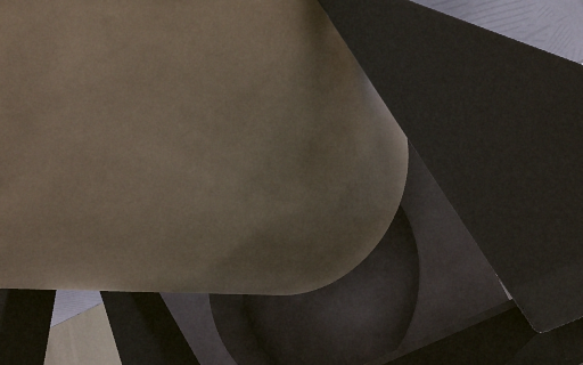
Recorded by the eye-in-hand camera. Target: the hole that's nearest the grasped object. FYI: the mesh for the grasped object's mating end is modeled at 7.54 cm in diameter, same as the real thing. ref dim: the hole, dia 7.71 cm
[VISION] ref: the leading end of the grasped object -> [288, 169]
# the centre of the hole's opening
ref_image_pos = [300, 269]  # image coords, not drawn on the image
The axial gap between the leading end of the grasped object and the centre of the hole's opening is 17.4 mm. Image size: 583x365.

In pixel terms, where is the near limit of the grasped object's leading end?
[402, 201]
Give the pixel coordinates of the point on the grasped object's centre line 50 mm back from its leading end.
[169, 107]
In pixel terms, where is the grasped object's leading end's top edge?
[327, 57]
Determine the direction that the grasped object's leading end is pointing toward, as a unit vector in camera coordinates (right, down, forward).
[0.50, 0.24, 0.83]
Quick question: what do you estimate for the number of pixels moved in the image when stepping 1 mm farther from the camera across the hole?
2.7
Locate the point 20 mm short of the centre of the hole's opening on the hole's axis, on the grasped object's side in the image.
[266, 263]
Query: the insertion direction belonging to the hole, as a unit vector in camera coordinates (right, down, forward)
[0.50, 0.25, 0.83]
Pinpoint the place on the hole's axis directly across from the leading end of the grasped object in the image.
[271, 264]
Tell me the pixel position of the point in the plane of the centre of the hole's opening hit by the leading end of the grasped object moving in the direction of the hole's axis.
[314, 183]
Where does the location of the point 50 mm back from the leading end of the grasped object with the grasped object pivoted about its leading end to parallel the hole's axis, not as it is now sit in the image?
[168, 106]
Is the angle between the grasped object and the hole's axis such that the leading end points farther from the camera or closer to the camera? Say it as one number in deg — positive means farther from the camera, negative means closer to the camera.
1
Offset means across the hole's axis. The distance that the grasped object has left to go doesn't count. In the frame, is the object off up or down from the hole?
up
